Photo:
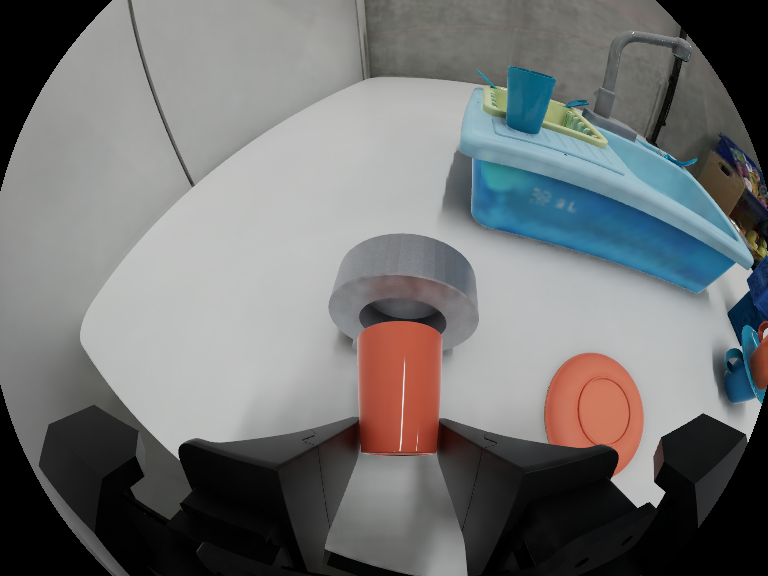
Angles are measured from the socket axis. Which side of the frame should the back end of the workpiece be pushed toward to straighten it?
Left
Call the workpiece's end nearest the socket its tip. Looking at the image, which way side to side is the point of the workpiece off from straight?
Left
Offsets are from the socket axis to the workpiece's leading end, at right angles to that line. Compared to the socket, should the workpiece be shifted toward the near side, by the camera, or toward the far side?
Toward the far side, 3.8 mm.
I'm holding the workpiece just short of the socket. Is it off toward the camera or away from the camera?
It's off toward the camera.
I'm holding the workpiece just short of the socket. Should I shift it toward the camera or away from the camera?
I should shift it away from the camera.
